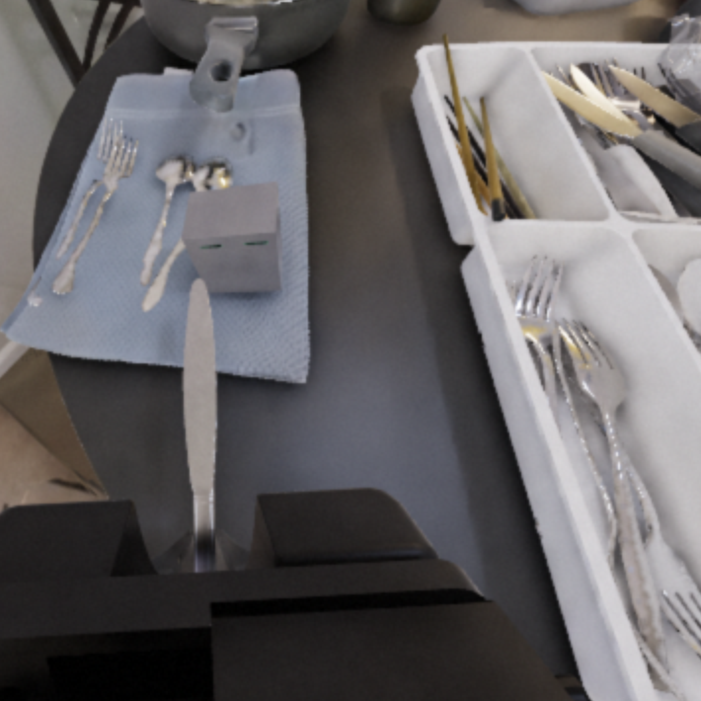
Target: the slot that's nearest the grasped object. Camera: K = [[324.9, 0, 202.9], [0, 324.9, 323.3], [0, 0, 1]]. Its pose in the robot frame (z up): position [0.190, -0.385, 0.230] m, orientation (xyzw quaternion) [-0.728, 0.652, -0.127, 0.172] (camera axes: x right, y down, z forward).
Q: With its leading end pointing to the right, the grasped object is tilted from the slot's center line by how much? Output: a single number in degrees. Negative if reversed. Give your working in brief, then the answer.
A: Leading end at (198, 279)
50 mm back along its center line: (200, 359)
If it were straight, that would be at (186, 358)
The difference has a component of 13.8 px to the right
At about 1.86 px/mm, that's 13.8 / 1.86 = 7.4 mm
Its back end leans asin(7.4 / 50) = 9° that way, so its leading end points to the left
=> -9

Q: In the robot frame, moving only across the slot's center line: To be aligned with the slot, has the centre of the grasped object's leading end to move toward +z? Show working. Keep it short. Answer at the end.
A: Move to the right ≈ 4.8 mm, along [0.00, -0.99, -0.12]
Move away from the viewer ≈ -7.0 mm, along [0.00, 0.12, -0.99]
z: 4.8 × -0.12 + -7.0 × -0.99 = 6.4 mm
=> Yes

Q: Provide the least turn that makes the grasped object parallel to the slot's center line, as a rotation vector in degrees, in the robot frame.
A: [0, 1, -8]

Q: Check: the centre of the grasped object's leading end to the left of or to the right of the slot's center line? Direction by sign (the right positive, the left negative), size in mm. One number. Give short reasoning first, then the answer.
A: Leading end at (198, 279), slot at (210, 246)
Gap along the axis ≈ 19.5 mm
Pushed straight in, it lands at (202, 252)
Its miss has a component of 7.8 px to the left
Scale that way ≈ 1.63 px/mm
Offset = 7.8 / 1.63 = 4.8 mm
=> -4.8

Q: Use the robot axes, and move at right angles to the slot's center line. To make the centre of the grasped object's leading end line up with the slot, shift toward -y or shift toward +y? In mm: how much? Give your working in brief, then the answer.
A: Move to the right ≈ 4.8 mm, along [0.00, -0.99, -0.12]
Move away from the viewer ≈ -7.0 mm, along [0.00, 0.12, -0.99]
y: 4.8 × -0.99 + -7.0 × 0.12 = -5.6 mm
=> -y, 5.6 mm

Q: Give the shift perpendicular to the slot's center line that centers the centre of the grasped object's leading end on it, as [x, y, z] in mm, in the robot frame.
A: [0.0, -5.6, 6.4]

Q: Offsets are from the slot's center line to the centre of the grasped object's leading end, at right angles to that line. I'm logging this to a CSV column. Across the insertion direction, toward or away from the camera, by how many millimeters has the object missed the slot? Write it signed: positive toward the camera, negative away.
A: -7.0

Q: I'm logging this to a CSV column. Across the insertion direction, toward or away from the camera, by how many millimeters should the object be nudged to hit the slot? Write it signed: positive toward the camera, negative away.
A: 7.0
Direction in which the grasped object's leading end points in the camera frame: [-0.03, -0.92, 0.40]
